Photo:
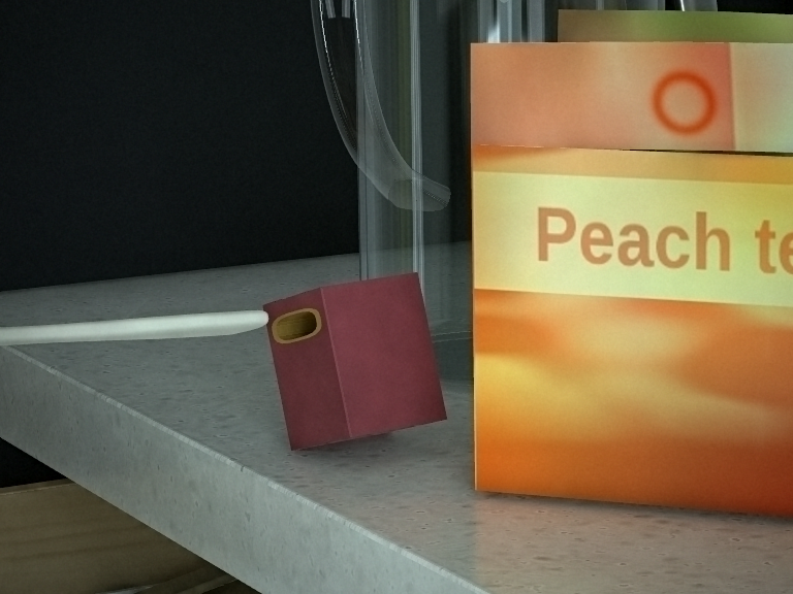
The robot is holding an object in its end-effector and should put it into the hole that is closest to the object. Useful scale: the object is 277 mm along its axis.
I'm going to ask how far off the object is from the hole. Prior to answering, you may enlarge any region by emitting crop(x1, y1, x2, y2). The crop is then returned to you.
crop(0, 190, 370, 560)
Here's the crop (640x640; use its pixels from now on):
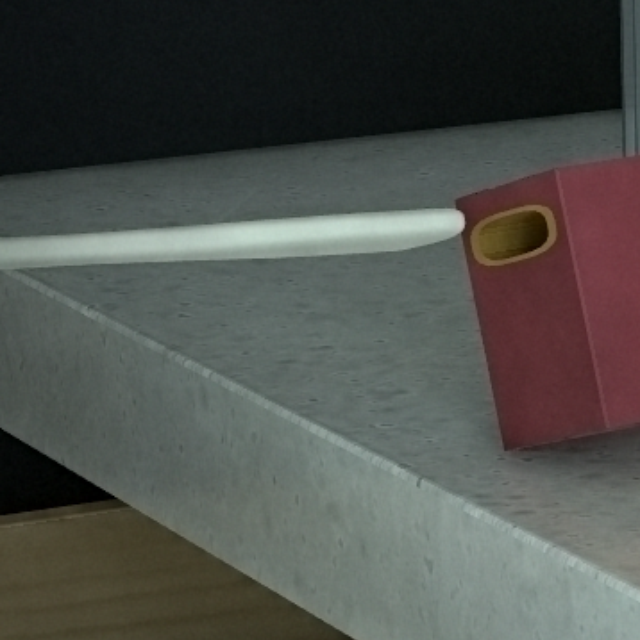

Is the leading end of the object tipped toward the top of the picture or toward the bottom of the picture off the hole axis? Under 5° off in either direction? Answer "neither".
neither

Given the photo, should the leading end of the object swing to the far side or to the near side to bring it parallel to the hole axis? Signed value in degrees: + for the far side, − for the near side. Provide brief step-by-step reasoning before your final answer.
If it were straight, the object would be seen about 58° from end-on
It's seen about 44° from end-on
Its rear end leans 58 - 44 = 14° to the near side, so its leading end points to the far side
Answer: -14

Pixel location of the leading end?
(430, 229)

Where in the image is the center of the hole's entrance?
(513, 235)

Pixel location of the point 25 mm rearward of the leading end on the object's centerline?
(333, 235)

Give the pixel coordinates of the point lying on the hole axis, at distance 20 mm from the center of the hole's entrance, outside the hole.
(421, 250)

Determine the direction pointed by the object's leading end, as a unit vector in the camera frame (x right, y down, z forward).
[0.66, -0.04, 0.75]

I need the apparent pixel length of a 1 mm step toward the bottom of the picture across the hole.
5.4

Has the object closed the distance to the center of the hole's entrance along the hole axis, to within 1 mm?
no

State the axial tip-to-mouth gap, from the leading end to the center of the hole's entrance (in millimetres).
18.1 mm

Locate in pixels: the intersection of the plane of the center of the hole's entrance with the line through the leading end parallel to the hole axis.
(513, 216)

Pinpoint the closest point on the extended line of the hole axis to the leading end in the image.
(430, 248)

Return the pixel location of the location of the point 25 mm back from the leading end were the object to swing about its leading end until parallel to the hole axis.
(313, 247)

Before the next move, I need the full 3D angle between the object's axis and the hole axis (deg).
15°
